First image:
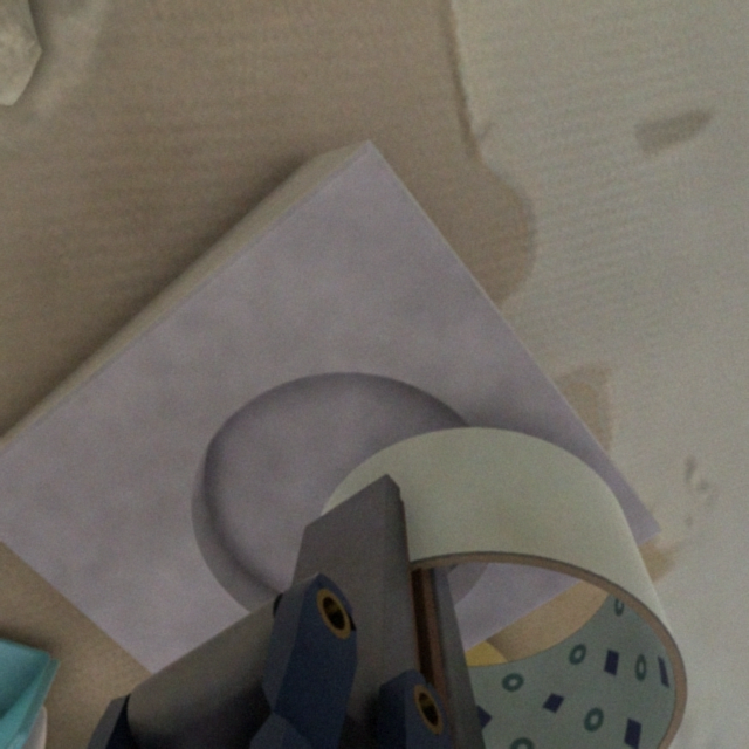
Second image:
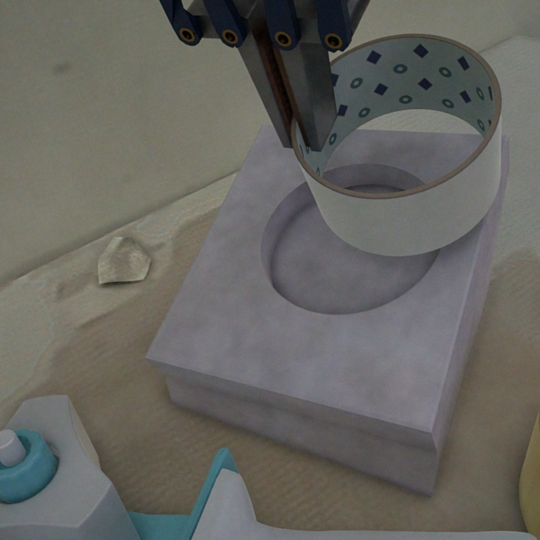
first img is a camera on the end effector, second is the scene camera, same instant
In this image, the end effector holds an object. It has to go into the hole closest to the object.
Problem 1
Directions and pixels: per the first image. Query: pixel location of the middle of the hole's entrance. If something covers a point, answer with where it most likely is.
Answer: (346, 517)
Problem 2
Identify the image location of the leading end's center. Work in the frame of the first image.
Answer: (468, 560)
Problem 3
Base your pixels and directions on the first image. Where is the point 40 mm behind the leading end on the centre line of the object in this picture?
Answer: (480, 690)
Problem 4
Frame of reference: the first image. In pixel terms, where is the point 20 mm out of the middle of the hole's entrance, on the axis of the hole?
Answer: (343, 560)
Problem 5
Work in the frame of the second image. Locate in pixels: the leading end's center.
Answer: (404, 176)
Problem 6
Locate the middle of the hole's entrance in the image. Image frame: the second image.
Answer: (348, 233)
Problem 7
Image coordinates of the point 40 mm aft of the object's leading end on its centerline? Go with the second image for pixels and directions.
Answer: (392, 117)
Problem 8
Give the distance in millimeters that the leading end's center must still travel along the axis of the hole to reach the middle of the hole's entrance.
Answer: 16 mm
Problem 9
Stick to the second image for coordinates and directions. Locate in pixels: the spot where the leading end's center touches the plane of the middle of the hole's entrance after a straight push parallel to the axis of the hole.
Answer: (409, 199)
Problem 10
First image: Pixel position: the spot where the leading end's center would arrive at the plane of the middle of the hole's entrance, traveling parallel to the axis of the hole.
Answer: (462, 527)
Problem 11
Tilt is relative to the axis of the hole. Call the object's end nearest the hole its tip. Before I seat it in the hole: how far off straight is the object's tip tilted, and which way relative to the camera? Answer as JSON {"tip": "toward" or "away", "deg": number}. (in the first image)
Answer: {"tip": "toward", "deg": 6}
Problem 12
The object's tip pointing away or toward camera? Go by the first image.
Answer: toward
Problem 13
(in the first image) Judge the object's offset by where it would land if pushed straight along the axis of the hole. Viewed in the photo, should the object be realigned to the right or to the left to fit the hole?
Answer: Left
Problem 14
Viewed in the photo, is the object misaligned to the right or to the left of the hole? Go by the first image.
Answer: Right
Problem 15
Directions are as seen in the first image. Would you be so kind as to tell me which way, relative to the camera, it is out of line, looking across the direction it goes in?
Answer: Away from the camera
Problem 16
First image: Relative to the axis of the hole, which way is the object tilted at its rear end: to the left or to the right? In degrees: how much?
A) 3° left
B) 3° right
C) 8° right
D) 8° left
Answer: A
